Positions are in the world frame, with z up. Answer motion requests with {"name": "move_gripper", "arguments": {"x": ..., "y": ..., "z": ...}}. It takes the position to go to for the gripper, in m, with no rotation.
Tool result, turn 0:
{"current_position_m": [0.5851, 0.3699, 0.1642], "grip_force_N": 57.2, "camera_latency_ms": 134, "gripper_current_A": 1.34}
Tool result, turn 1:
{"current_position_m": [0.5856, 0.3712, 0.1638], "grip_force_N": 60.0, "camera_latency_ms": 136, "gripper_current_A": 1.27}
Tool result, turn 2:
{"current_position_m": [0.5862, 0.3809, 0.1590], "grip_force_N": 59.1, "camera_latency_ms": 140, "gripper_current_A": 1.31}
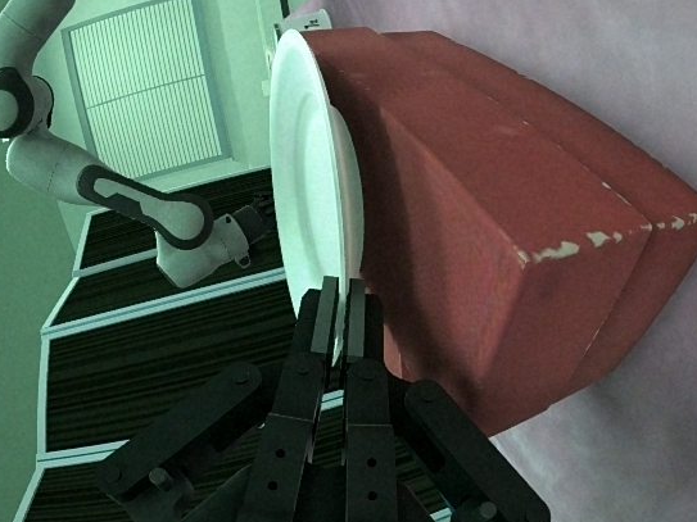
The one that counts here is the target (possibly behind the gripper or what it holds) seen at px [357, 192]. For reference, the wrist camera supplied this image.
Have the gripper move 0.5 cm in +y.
{"name": "move_gripper", "arguments": {"x": 0.5862, "y": 0.3859, "z": 0.1590}}
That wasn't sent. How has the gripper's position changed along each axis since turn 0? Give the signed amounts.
[0.0011, 0.0110, -0.0052]
